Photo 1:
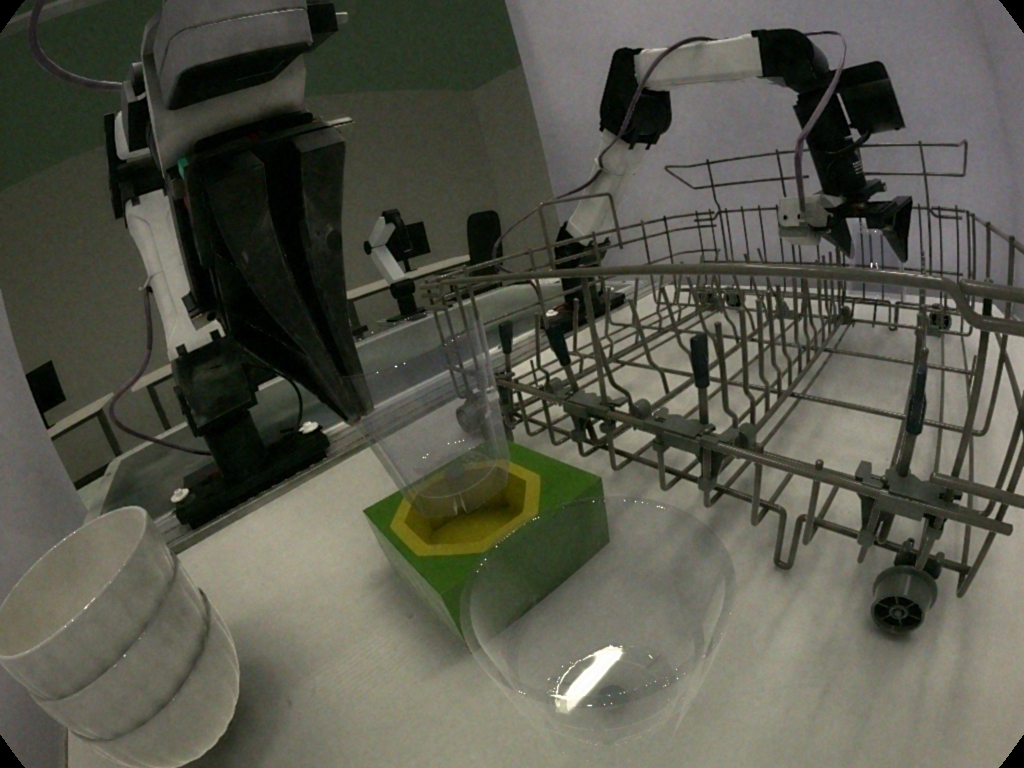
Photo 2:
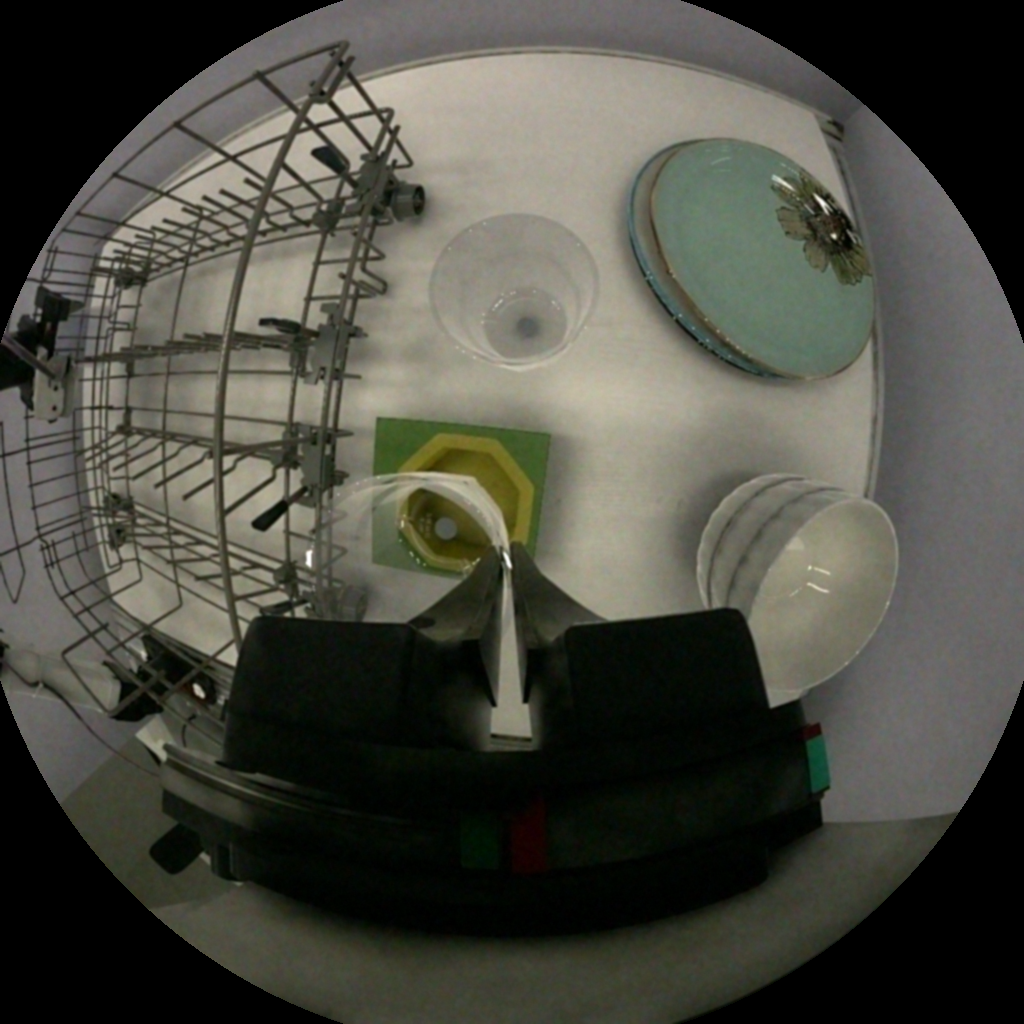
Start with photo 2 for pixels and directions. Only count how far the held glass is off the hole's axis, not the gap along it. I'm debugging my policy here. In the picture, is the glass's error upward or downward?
Downward
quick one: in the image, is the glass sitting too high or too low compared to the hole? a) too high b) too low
b
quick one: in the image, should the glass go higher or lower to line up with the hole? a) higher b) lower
a
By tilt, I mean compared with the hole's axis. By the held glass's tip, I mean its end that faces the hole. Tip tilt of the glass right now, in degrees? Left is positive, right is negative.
+5°
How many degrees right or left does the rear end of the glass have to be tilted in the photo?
5° left.
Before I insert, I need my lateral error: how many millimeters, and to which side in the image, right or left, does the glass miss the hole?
5.9 mm, left
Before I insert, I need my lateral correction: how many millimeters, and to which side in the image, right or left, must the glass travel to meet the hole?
5.9 mm, right
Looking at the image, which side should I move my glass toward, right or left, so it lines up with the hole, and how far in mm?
Right, 5.9 mm
